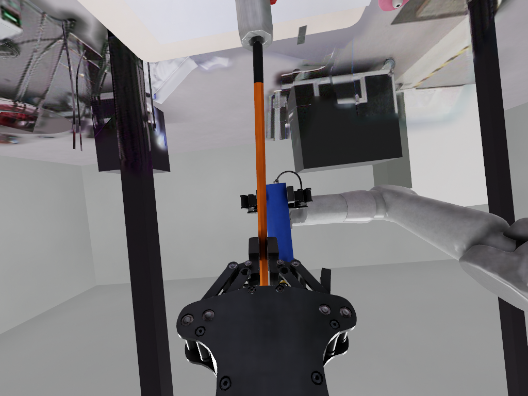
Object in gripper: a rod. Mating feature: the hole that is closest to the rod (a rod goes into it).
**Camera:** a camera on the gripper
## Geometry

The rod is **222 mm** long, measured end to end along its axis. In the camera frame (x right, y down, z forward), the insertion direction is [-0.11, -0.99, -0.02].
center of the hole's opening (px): (257, 41)
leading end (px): (257, 42)
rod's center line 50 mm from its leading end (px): (259, 116)
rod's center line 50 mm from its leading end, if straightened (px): (265, 113)
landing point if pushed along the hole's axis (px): (257, 39)

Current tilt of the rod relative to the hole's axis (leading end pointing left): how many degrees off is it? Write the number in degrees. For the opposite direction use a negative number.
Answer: -4.9

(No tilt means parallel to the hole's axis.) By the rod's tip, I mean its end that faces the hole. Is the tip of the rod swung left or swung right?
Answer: It's swung right.

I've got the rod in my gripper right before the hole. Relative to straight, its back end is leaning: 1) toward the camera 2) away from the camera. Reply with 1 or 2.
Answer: 2

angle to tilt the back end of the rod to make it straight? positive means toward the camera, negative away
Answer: +6.3°

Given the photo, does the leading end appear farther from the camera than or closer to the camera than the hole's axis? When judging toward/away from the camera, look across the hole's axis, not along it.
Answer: closer
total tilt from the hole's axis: 8.0°
